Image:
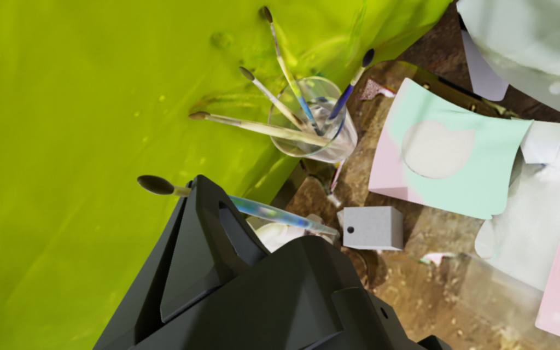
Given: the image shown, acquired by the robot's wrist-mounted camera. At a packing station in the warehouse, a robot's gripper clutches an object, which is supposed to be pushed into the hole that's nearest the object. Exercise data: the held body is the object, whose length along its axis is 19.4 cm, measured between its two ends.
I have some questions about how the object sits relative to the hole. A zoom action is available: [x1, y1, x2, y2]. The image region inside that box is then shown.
[290, 190, 390, 290]
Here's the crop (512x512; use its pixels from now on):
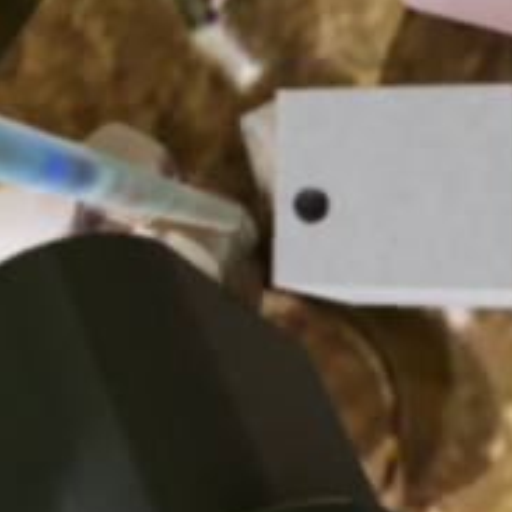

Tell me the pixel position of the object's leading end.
[232, 218]

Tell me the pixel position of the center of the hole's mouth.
[311, 204]

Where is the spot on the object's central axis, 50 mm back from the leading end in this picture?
[97, 181]

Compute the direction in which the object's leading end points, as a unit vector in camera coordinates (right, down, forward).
[0.44, 0.21, 0.87]

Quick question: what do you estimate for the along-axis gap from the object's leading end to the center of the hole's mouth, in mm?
53.7 mm

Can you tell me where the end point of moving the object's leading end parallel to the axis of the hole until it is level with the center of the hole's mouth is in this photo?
[344, 251]

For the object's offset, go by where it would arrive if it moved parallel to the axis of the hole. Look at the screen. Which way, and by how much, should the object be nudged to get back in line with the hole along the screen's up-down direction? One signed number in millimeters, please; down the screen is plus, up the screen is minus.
-5.6 mm

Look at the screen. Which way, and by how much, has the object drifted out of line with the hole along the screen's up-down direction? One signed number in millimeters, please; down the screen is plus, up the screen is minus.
+5.6 mm

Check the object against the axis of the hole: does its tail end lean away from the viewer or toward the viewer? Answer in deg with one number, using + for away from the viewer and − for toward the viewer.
-1

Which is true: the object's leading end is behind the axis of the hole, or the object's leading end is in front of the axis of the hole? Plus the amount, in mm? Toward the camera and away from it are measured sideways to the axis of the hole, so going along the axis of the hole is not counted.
in front, 7.7 mm
